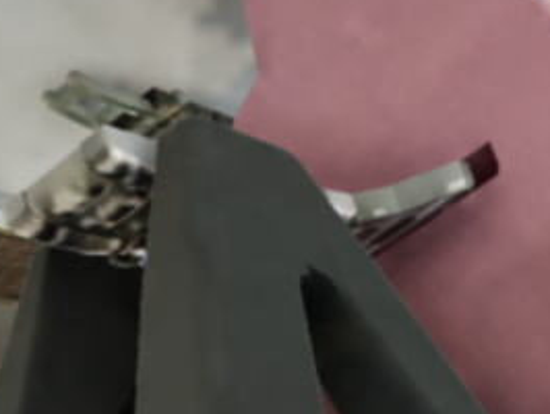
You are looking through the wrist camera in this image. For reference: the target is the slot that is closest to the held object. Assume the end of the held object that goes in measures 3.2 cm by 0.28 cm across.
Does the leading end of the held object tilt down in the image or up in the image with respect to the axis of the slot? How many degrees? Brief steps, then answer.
Leading end at (357, 254)
30 mm back along its center line: (114, 213)
If it were straight, that would be at (118, 216)
The difference has a component of 2.5 px up in the image
At about 11.72 px/mm, that's 2.5 / 11.72 = 0.2 mm
Its back end leans asin(0.2 / 30) = 0° that way
Answer: 0°
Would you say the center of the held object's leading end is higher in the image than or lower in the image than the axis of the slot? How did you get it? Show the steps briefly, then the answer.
Leading end at (357, 254), slot at (377, 238)
Gap along the axis ≈ 2.5 mm
Pushed straight in, it lands at (373, 256)
Its miss has a component of 18.7 px down in the image
Scale that way ≈ 9.6 px/mm
Offset = 18.7 / 9.6 = 1.9 mm
Answer: Lower
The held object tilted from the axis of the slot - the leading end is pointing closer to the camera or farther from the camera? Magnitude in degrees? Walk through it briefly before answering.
If it were straight, the held object would be seen about 43° from end-on
It's seen about 44° from end-on
Its back end leans 44 - 43 = 1° farther from the camera, so its leading end points closer to the camera
Answer: 1° closer
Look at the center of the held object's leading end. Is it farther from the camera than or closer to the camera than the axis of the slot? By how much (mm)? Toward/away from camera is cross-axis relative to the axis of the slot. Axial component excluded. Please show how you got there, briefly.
Leading end at (357, 254), slot at (377, 238)
Gap along the axis ≈ 2.5 mm
Pushed straight in, it lands at (373, 256)
Its miss has a component of 0.4 px farther from the camera
Scale that way ≈ 7.13 px/mm
Offset = 0.4 / 7.13 = 0.1 mm
Answer: 0.1 mm farther
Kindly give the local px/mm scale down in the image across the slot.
9.6
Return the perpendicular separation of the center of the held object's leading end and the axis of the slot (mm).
2.0
